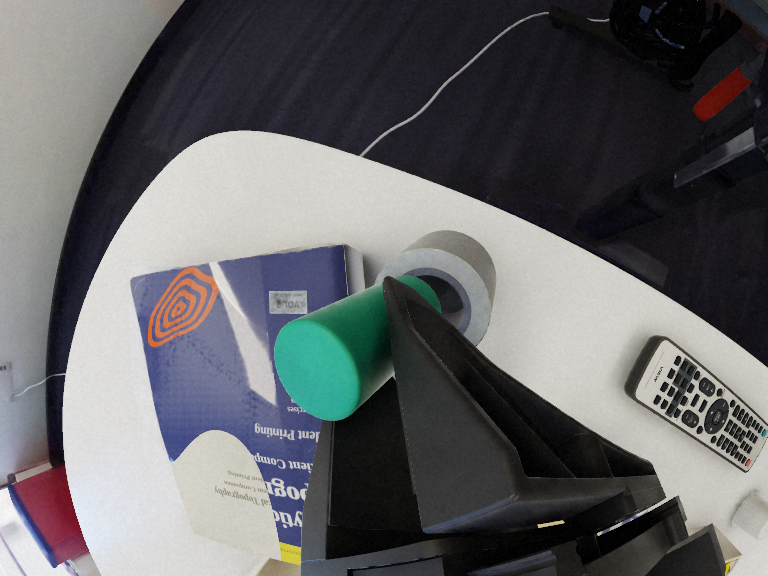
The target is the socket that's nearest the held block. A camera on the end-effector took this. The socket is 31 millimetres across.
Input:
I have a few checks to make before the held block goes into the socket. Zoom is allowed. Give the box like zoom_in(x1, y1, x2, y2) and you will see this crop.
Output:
zoom_in(240, 240, 500, 500)
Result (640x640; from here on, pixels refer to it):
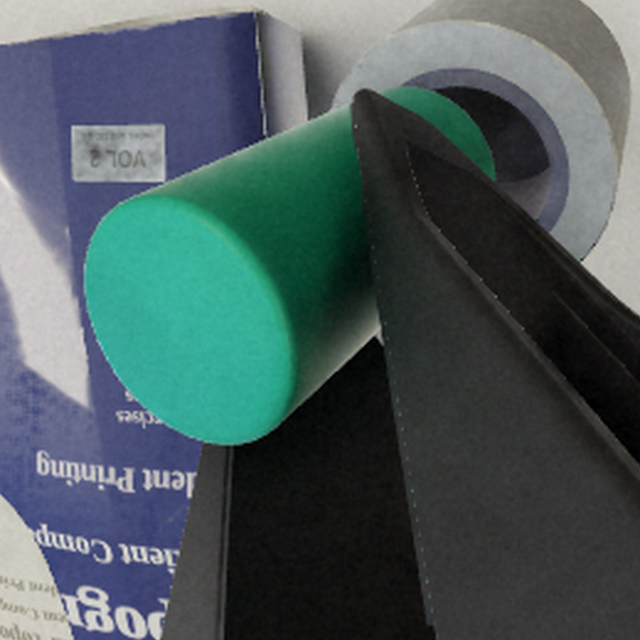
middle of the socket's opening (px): (464, 170)
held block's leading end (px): (414, 172)
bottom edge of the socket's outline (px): (459, 246)
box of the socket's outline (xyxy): [382, 86, 550, 247]
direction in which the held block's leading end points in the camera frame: [0.47, -0.21, 0.86]
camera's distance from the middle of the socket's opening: 14.5 cm
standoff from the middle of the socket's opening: 11 mm
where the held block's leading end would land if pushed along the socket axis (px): (432, 148)
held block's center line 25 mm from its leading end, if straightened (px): (360, 242)
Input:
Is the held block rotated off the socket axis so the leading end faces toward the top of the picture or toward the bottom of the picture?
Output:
down
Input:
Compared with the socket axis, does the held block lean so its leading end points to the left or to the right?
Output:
right
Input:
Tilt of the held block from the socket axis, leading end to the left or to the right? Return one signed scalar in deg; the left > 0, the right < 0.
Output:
-7
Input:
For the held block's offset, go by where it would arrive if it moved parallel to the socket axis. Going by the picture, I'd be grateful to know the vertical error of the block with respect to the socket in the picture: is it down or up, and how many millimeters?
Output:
Up, 3 mm
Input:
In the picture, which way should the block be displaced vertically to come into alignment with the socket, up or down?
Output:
Down
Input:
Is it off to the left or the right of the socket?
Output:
left
